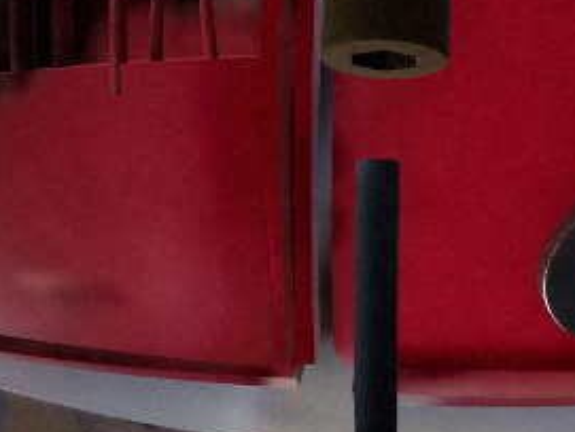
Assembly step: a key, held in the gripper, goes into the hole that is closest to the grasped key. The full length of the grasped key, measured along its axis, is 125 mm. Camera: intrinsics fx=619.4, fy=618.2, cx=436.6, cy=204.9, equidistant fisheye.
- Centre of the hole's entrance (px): (383, 61)
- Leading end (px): (378, 161)
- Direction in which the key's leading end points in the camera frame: [0.00, -1.00, 0.06]
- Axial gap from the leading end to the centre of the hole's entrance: 0.0139 m
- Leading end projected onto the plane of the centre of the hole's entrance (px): (382, 56)

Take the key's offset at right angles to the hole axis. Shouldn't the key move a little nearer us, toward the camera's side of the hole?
No

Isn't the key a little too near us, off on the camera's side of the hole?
Yes

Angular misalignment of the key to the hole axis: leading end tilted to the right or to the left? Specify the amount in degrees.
1 degree left
